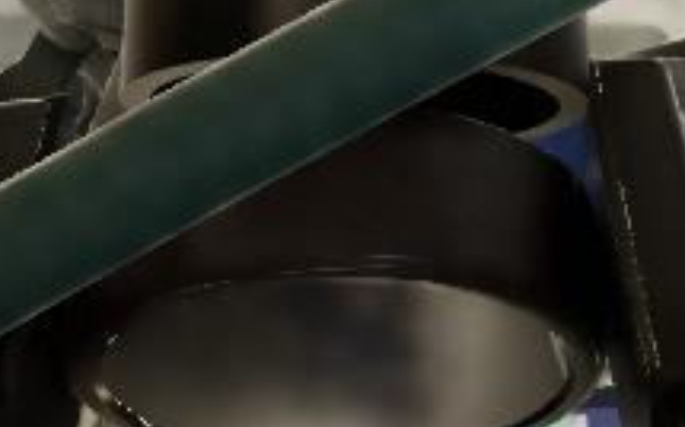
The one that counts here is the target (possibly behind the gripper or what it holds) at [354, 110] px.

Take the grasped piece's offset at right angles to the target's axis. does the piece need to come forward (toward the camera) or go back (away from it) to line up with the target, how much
forward, 6.0 mm
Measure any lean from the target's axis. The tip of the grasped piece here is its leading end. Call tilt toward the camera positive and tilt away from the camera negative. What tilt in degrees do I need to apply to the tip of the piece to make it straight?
+18°
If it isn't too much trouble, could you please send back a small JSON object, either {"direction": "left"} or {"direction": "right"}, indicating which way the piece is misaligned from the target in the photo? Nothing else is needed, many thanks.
{"direction": "left"}
